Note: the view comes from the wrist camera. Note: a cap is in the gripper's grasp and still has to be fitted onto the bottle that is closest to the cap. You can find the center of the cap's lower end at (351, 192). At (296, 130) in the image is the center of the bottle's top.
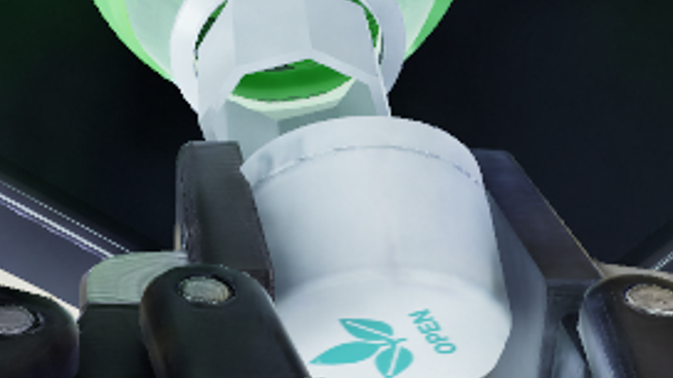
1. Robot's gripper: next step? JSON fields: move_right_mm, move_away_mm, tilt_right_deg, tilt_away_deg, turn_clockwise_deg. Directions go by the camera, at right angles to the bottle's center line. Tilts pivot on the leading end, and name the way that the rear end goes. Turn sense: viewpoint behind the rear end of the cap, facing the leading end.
{"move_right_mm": -5.5, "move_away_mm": -2.6, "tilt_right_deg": 1, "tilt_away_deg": -15, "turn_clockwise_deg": 0}

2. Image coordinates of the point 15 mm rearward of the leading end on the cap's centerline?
(368, 301)

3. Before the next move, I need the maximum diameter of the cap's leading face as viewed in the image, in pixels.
253

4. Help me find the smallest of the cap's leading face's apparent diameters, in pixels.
145

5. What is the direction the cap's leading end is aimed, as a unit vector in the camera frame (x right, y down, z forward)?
[0.04, -0.73, 0.68]

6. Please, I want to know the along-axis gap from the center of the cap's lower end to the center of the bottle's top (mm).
10

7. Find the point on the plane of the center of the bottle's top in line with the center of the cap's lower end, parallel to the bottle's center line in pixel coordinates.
(343, 141)

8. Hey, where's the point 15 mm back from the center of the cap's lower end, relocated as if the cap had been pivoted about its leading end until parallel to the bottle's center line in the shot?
(366, 278)
